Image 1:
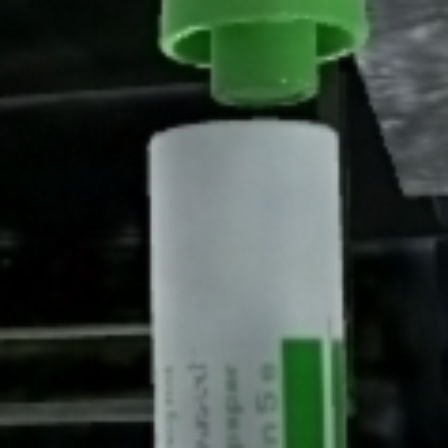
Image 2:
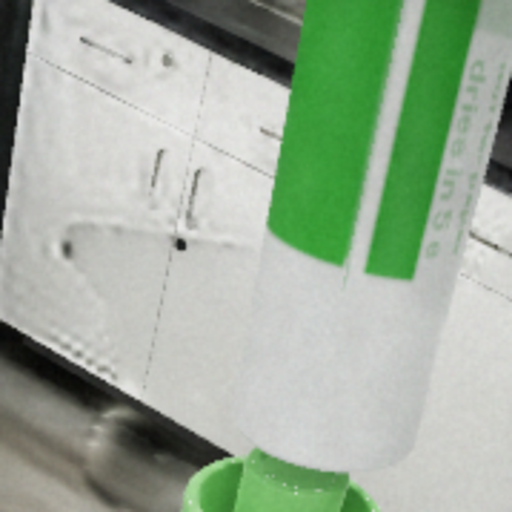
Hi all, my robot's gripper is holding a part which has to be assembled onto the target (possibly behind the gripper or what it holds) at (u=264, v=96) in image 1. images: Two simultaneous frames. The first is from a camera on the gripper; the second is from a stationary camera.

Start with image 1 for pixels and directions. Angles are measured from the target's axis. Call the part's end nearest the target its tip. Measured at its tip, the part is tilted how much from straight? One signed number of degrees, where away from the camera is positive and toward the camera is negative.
-4°

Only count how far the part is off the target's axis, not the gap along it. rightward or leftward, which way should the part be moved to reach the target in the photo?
rightward

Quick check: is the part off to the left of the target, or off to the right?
It's off to the left.

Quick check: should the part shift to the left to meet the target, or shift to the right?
It should shift to the right.
